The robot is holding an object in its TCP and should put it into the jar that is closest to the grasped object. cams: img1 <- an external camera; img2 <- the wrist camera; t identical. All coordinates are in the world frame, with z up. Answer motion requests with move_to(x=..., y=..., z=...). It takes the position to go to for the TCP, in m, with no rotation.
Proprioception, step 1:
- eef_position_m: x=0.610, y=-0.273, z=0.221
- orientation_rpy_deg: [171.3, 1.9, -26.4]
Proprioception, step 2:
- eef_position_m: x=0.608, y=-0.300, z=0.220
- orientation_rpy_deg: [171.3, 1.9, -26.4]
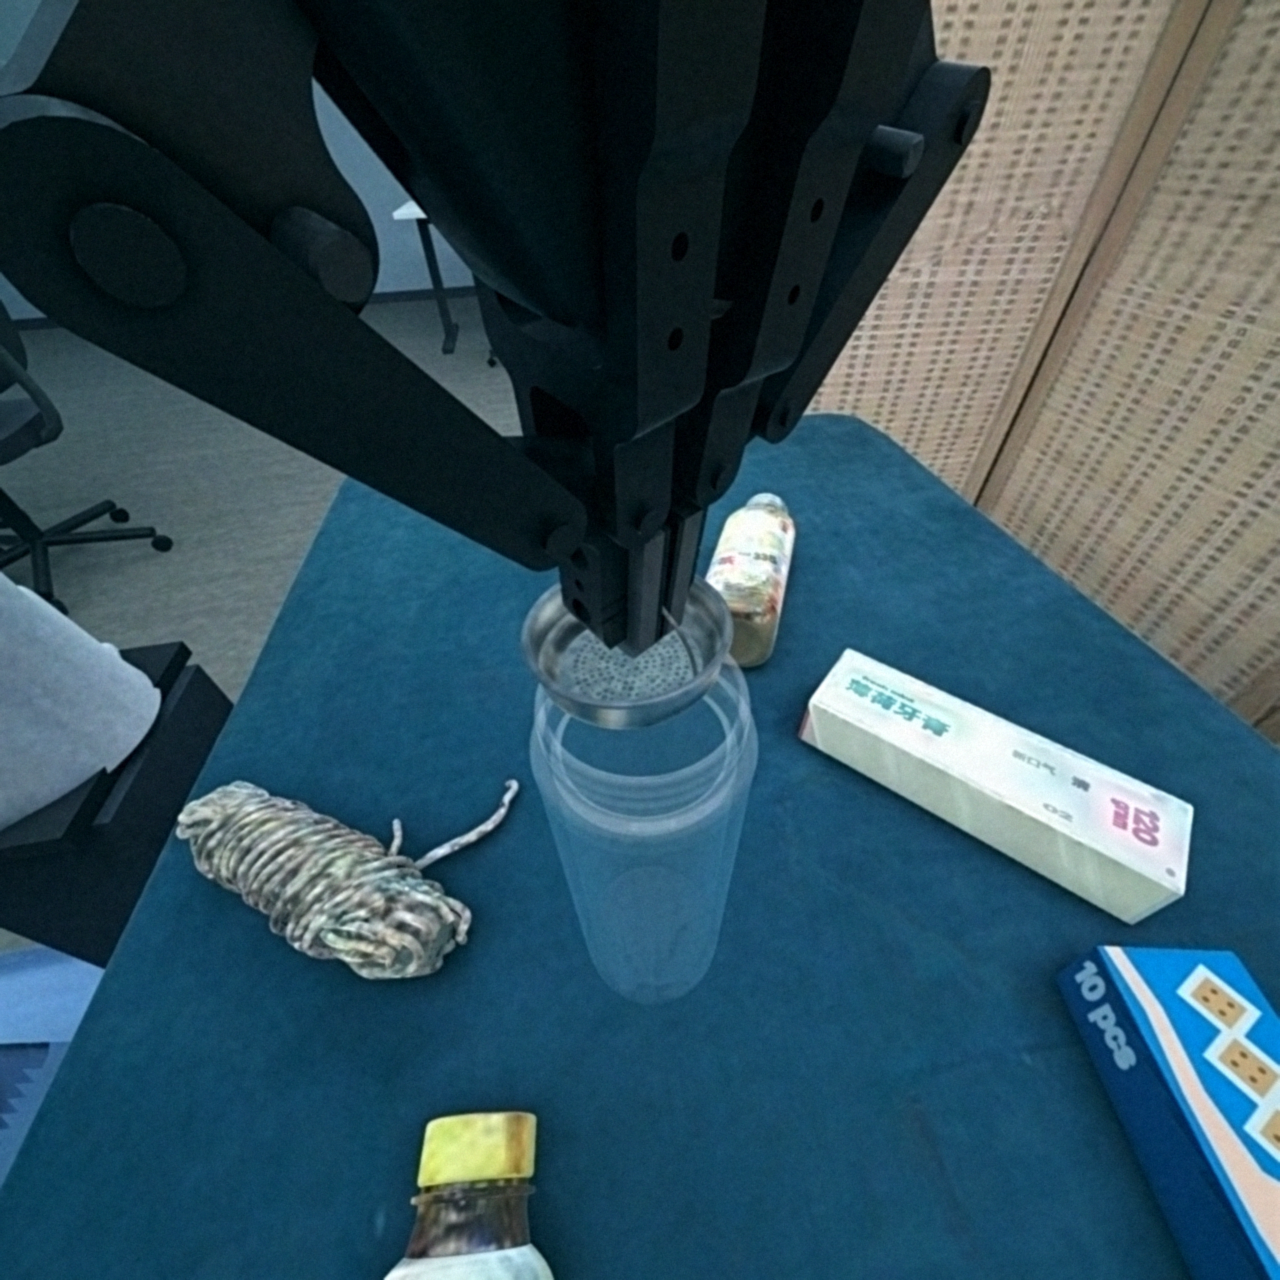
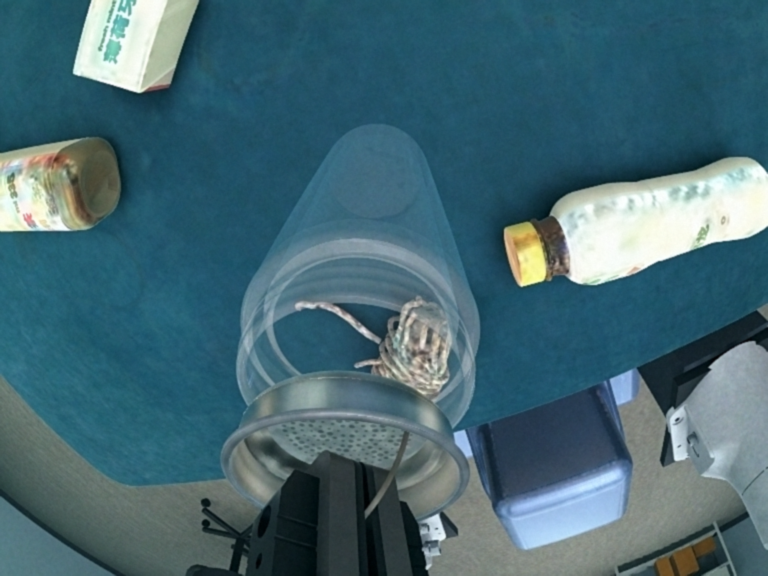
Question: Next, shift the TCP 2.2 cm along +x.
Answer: move_to(x=0.630, y=-0.300, z=0.220)
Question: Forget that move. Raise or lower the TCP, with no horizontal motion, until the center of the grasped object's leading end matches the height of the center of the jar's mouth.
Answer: move_to(x=0.608, y=-0.300, z=0.212)
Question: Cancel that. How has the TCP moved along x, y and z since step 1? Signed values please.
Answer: x=-0.002, y=-0.027, z=-0.001
